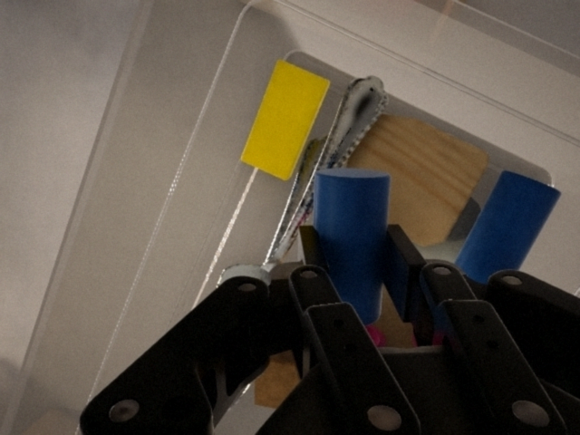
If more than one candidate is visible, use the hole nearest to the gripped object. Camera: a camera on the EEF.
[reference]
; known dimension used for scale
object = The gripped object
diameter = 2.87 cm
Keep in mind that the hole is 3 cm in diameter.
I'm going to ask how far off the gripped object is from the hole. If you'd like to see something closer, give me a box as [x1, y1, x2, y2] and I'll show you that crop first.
[190, 125, 500, 435]
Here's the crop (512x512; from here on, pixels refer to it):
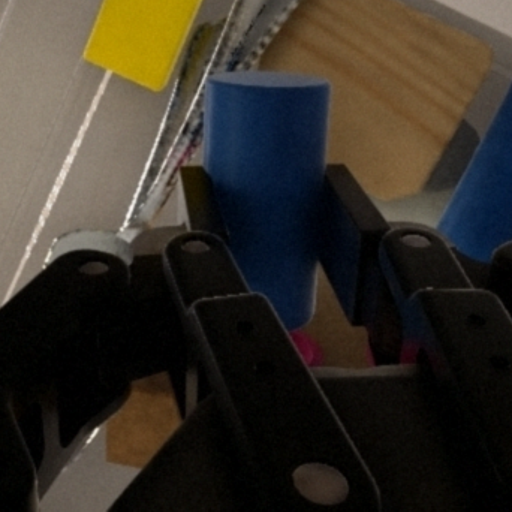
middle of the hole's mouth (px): (252, 348)
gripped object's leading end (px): (255, 308)
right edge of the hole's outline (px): (312, 354)
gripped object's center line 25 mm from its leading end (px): (260, 213)
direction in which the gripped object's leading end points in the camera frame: [-0.02, 0.97, 0.24]
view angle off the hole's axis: 62.0°
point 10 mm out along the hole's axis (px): (254, 312)
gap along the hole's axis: 11.9 mm
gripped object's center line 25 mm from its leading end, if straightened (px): (261, 212)
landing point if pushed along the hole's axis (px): (252, 352)

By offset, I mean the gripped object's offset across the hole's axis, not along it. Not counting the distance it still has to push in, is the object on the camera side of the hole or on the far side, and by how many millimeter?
On the camera side, 2.0 mm.

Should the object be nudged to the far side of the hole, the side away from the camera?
Yes
